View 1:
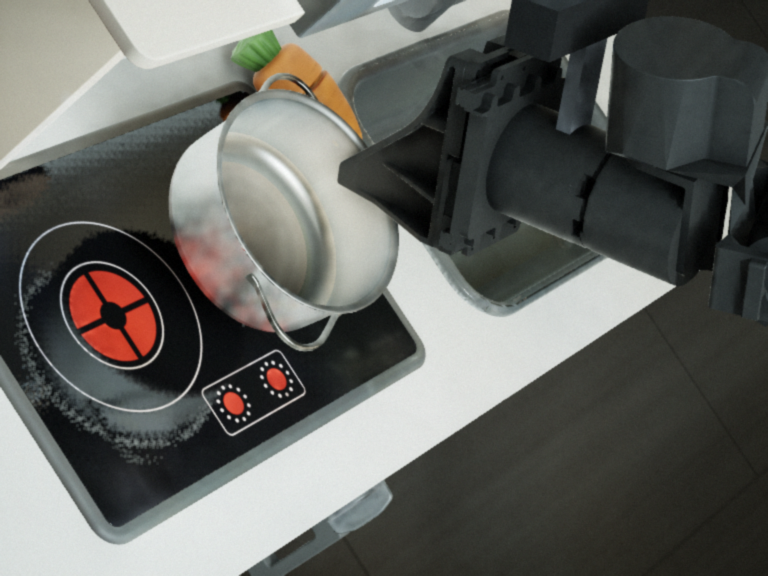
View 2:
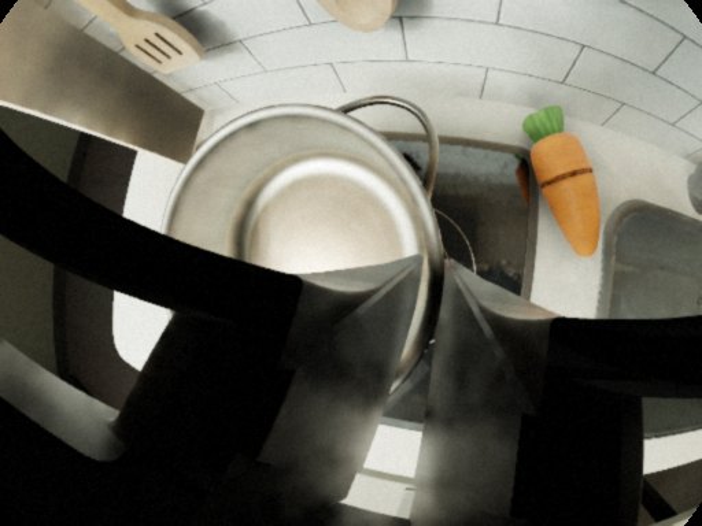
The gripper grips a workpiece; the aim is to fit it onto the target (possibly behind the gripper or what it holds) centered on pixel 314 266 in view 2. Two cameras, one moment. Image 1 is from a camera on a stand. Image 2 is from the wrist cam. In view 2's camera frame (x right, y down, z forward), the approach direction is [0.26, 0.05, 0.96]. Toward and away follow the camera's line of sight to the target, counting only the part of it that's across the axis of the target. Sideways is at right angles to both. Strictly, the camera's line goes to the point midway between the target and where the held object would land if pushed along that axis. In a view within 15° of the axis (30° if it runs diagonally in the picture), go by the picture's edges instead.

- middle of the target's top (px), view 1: [186, 287]
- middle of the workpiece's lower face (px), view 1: [245, 236]
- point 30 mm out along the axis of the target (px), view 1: [219, 260]
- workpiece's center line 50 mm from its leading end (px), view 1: [308, 201]
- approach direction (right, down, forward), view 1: [-0.62, 0.47, 0.64]
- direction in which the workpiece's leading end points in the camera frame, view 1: [-0.68, 0.34, 0.65]
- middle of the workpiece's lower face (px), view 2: [318, 260]
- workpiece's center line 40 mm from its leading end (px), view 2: [278, 269]
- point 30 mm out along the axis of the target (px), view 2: [294, 264]
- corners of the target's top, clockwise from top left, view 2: [199, 146], [529, 155], [487, 432], [170, 344]
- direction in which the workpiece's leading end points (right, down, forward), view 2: [0.29, -0.09, 0.95]
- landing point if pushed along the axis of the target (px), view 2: [340, 264]
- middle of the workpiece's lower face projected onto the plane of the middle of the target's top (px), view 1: [204, 271]

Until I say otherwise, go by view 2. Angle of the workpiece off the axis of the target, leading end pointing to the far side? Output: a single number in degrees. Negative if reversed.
-1

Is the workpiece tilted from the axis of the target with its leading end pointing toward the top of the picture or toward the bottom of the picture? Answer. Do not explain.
up

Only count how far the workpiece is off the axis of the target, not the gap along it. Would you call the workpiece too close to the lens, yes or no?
Yes
